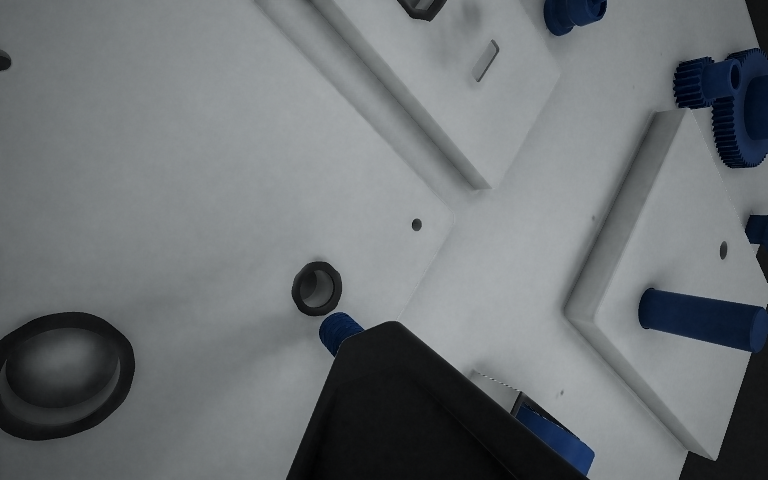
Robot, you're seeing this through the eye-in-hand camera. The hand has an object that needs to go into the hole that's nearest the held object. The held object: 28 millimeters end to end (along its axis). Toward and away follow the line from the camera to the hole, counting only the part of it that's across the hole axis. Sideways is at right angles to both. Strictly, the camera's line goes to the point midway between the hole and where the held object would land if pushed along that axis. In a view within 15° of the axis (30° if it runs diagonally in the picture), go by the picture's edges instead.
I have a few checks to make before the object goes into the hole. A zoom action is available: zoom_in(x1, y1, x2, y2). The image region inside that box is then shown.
zoom_in(240, 250, 390, 400)
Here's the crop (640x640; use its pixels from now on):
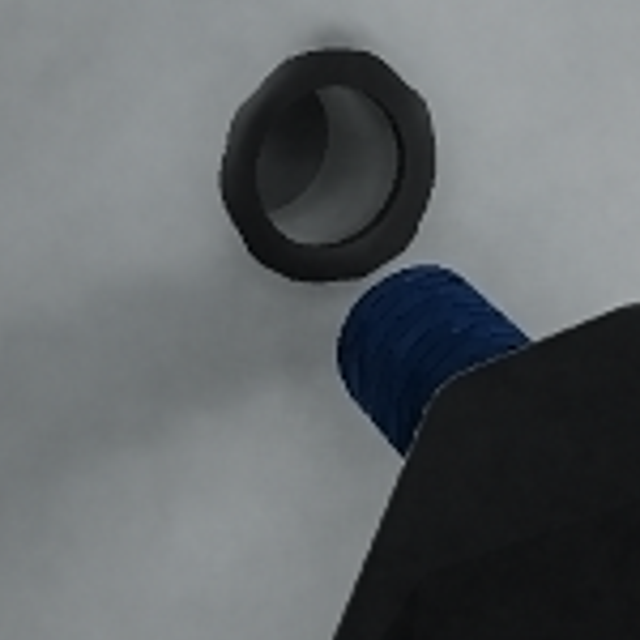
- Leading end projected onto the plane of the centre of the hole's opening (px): [342, 304]
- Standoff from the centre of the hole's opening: 8 mm
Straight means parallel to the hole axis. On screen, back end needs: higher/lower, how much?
Higher, 8°
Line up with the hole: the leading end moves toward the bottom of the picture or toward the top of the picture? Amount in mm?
Up, 6 mm
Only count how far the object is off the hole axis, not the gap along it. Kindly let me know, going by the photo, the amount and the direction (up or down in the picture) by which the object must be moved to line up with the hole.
Up, 6 mm
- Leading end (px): [408, 337]
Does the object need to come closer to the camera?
Yes.
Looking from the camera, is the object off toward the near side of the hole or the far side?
Far side
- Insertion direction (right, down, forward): [-0.55, -0.07, 0.83]
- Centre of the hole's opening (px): [332, 167]
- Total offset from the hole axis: 8 mm
